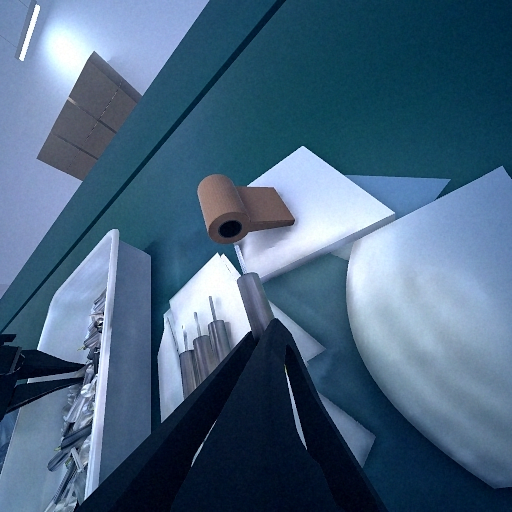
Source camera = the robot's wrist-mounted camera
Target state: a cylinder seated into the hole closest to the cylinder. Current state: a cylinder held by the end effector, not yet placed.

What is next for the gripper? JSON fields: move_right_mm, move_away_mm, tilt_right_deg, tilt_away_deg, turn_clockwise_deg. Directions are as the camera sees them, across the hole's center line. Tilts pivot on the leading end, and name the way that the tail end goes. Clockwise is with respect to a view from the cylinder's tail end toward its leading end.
{"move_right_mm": 0.0, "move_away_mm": -2.2, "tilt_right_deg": 1, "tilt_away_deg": -2, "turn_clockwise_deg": 0}
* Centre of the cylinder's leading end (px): (236, 246)
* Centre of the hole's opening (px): (230, 229)
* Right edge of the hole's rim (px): (240, 225)
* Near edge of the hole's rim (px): (227, 221)
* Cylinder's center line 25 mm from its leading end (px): (246, 276)
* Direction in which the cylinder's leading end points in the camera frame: [-0.32, -0.79, 0.52]
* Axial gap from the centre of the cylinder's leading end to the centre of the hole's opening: 15.2 mm
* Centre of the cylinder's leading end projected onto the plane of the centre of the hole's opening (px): (231, 231)
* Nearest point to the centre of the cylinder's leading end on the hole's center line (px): (235, 244)
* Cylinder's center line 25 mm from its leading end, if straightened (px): (247, 275)
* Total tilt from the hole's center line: 2°
